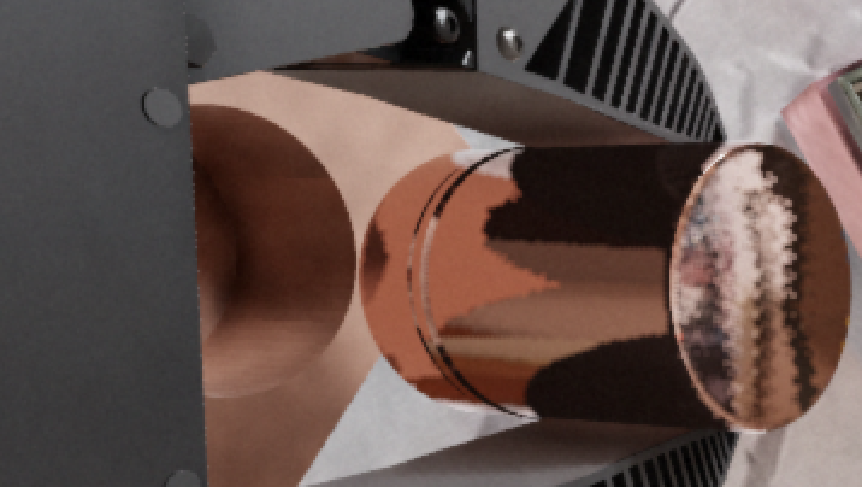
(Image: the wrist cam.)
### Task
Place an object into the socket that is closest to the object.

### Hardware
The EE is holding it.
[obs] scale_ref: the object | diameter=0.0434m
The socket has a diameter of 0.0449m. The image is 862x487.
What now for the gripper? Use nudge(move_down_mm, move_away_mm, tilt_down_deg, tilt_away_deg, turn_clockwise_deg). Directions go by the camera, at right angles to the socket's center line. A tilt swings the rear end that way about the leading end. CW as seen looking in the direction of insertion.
nudge(-3.1, -13.9, 1, 11, 0)
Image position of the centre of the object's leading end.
(484, 283)
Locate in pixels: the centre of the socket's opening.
(232, 253)
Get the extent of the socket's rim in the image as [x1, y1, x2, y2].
[69, 104, 355, 397]
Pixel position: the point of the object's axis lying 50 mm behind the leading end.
(735, 287)
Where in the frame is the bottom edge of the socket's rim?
(235, 396)
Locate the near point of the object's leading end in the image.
(354, 279)
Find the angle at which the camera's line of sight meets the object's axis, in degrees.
40 degrees
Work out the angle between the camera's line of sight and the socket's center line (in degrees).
42 degrees
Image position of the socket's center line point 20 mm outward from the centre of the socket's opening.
(347, 257)
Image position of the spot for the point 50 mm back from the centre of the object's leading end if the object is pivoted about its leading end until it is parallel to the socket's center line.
(770, 295)
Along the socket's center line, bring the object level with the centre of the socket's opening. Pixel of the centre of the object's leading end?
(313, 275)
